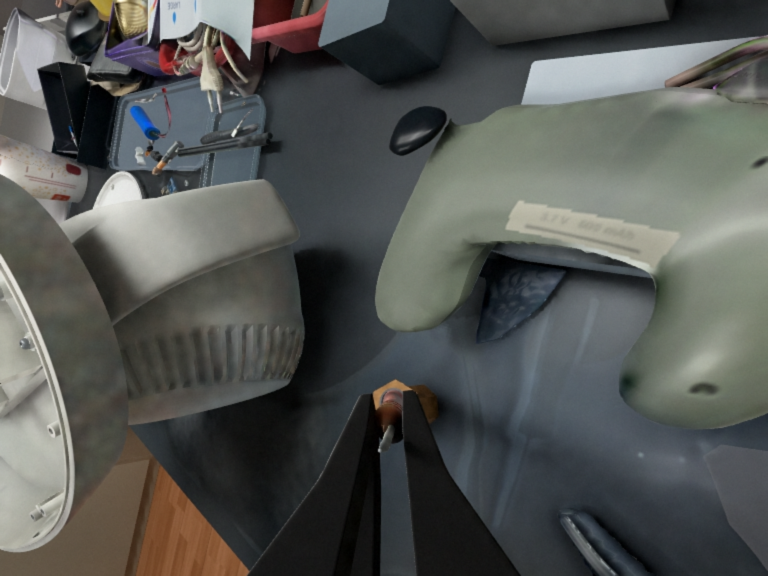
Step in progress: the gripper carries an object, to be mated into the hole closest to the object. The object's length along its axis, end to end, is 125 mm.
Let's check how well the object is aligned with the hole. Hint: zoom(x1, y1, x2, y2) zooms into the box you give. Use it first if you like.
zoom(320, 340, 420, 440)
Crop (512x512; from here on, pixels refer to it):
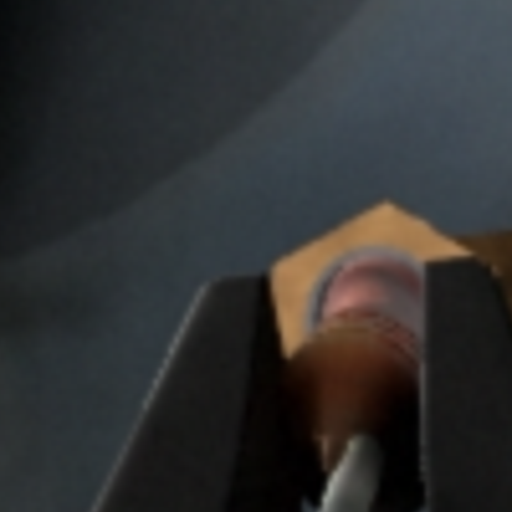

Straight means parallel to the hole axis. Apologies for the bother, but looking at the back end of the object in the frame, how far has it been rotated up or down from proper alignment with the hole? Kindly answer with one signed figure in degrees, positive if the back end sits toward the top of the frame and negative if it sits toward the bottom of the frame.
-8°

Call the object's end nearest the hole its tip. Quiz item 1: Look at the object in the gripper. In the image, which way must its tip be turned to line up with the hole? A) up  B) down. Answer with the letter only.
B

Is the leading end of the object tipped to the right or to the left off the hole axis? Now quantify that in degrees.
right, 1 degree
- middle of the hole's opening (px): (385, 332)
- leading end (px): (385, 320)
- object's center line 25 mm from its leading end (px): (381, 340)
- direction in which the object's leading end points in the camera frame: [0.04, 0.18, 0.98]
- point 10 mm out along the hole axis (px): (385, 325)
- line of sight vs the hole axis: 4 degrees
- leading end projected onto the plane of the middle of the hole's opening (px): (385, 335)
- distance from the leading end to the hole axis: 0 mm
